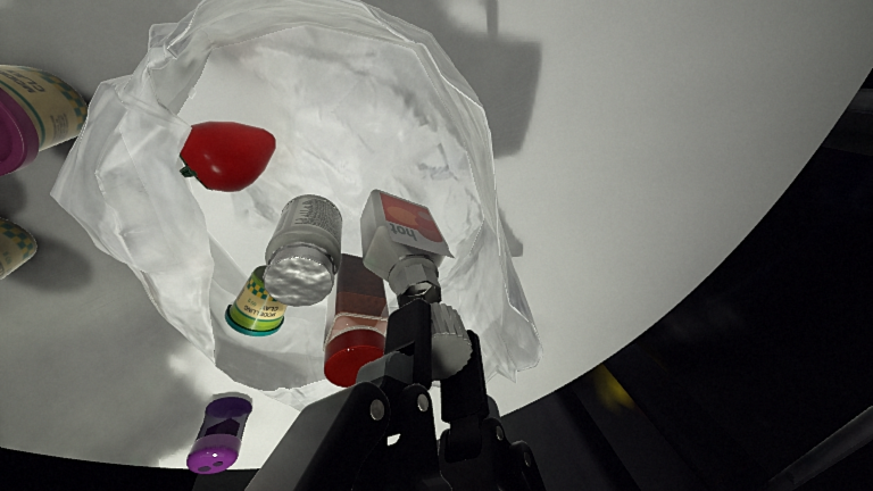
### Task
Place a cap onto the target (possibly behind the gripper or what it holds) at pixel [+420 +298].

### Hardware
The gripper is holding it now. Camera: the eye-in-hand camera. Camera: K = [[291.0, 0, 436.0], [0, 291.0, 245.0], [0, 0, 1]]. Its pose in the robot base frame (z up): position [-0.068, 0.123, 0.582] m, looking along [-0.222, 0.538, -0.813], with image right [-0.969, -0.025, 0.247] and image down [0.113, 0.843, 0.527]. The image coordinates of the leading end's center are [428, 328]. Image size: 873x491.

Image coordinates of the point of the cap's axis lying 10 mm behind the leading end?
[433, 343]
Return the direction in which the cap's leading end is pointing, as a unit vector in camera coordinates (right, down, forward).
[-0.24, -0.50, 0.83]
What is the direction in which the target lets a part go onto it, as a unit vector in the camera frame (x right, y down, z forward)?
[-0.25, -0.53, 0.81]
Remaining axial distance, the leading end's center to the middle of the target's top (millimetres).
26.6 mm
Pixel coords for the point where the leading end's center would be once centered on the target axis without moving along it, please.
[430, 334]
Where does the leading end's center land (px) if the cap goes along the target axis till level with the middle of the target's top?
[418, 292]
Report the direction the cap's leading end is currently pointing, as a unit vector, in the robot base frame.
[-0.01, 0.03, -1.00]
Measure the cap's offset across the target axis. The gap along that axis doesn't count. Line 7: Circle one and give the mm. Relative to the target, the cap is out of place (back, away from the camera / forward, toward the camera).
Forward, toward the camera, 5.3 mm
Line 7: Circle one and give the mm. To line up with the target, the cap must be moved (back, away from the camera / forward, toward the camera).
Back, away from the camera, 5.3 mm
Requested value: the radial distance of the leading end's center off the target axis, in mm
5.3
